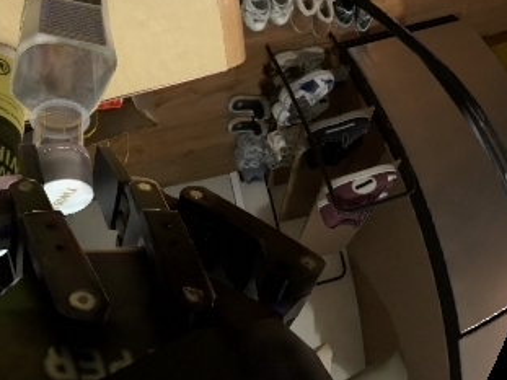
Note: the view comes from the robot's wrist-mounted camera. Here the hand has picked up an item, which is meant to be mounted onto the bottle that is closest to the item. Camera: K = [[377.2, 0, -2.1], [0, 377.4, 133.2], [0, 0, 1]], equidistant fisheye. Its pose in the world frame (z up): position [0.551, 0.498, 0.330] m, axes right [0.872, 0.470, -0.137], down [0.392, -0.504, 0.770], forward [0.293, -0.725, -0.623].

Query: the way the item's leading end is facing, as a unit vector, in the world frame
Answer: [-0.08, -0.15, -0.98]
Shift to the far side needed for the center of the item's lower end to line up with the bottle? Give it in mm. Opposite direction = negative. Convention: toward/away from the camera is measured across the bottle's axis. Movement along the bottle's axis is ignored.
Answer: 0.3
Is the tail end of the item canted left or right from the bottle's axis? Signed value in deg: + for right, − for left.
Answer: 9
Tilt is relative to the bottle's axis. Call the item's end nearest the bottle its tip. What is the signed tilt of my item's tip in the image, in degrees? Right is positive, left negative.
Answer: -9°
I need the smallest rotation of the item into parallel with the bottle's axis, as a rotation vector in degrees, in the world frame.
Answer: [9, -5, 0]
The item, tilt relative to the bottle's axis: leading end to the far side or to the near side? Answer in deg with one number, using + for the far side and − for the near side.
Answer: 5
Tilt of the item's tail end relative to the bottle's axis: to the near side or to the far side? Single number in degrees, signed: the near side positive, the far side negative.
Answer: 5
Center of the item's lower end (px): (57, 162)
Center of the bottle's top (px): (58, 150)
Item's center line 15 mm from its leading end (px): (61, 187)
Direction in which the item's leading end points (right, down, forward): [-0.01, -0.71, 0.70]
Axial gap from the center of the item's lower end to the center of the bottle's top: 7.7 mm
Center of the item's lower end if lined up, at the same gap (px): (57, 163)
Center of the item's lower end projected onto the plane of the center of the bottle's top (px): (58, 150)
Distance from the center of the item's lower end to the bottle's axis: 0.3 mm
